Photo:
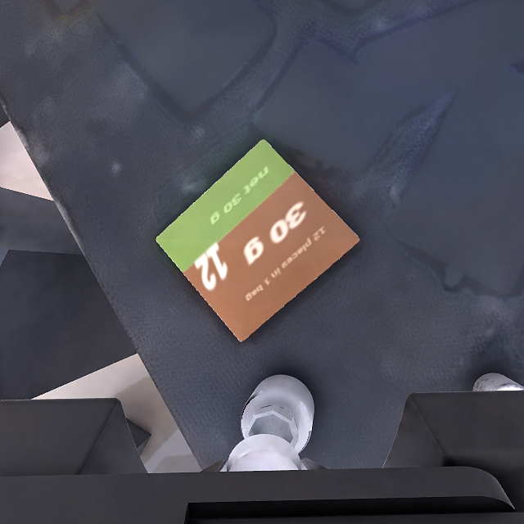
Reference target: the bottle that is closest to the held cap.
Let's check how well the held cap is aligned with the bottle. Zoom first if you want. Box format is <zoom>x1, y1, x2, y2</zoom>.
<zoom>200, 374, 350, 524</zoom>
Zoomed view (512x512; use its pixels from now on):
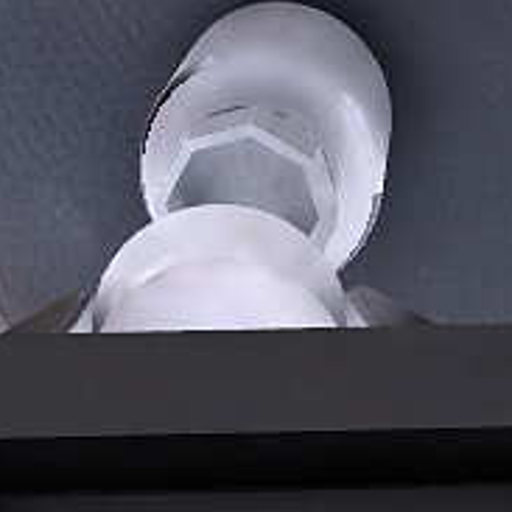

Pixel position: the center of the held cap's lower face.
(219, 317)

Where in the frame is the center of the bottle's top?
(243, 215)

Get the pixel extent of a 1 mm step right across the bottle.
8.4

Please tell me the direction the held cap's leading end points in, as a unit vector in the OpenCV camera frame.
[0.00, -0.12, 0.99]

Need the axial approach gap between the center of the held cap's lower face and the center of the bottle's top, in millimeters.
19 mm

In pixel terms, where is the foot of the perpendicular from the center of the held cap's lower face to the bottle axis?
(219, 287)

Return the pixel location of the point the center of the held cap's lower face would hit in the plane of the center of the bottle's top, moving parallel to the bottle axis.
(243, 241)

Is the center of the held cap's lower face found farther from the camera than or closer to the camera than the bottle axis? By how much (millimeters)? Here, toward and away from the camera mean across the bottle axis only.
farther, 3 mm

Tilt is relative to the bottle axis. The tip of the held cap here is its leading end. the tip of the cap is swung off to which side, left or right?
left

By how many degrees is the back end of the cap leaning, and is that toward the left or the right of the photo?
11°, toward the right.

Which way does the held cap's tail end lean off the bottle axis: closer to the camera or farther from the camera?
farther

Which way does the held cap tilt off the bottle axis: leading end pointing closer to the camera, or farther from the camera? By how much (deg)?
closer, 5 degrees

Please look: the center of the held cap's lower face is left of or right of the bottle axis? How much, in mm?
right, 1 mm

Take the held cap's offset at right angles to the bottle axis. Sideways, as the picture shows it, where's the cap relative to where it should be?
Too far right
